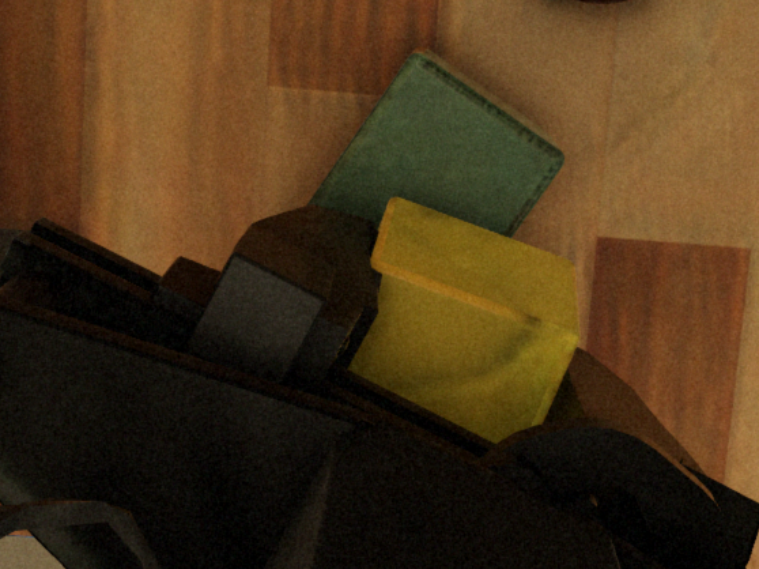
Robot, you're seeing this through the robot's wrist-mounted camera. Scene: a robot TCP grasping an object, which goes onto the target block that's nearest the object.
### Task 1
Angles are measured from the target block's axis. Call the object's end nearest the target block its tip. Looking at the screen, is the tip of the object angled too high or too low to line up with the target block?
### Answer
Too high

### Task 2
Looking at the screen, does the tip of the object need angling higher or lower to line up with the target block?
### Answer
Lower

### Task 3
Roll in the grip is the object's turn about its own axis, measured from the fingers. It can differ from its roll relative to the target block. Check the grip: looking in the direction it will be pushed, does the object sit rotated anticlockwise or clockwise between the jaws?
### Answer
It sits rotated anticlockwise between the jaws.

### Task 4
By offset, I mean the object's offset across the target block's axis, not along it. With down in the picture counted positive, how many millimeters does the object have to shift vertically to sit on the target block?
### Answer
-4.9 mm

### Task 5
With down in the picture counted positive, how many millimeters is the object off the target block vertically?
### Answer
4.9 mm

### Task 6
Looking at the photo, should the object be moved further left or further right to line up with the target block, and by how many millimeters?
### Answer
Further left, 11.1 mm

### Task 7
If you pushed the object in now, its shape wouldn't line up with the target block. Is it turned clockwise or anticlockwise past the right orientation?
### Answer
It's turned anticlockwise past it.

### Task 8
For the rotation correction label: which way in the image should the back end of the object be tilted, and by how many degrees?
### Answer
Right, 2°

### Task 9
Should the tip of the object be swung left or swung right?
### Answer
It should be swung left.
